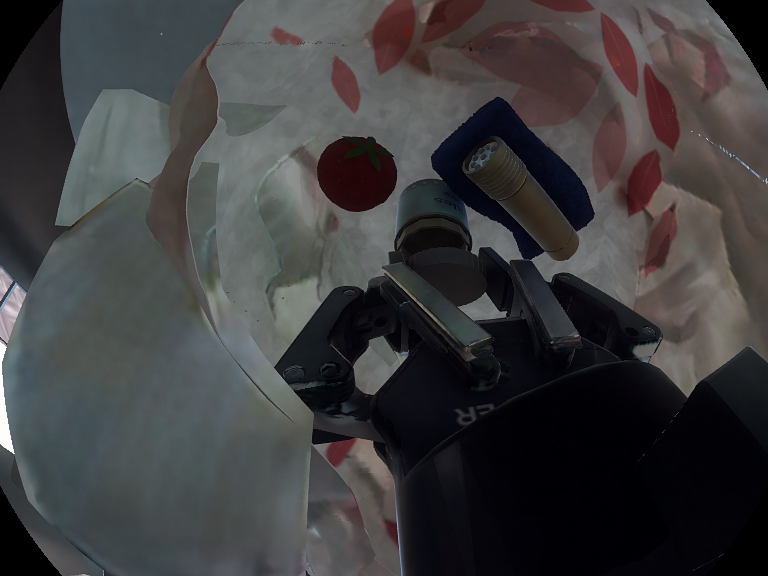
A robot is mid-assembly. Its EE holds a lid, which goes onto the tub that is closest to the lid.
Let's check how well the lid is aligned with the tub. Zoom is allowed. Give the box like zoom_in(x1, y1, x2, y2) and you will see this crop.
zoom_in(380, 170, 540, 330)
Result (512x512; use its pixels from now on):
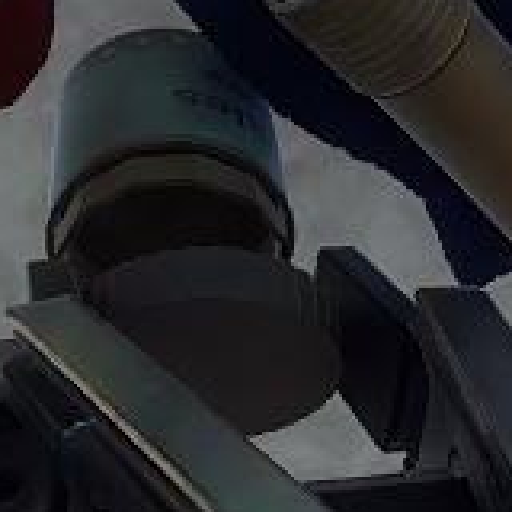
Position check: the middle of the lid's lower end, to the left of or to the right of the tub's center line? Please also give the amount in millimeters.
5 mm right
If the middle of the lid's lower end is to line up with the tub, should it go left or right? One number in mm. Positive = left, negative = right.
5
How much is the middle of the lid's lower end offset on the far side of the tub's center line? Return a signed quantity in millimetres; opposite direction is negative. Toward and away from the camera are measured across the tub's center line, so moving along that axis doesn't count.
6
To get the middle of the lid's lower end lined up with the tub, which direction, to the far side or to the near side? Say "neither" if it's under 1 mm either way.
near side
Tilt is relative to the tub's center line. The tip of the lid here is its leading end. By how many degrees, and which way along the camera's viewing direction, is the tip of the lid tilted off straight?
10° toward the camera
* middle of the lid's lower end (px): (202, 331)
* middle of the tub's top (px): (172, 273)
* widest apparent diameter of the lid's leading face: 273 px
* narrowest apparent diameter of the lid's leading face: 152 px
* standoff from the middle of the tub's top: 9 mm
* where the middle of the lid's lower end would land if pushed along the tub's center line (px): (200, 295)
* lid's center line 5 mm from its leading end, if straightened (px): (204, 352)
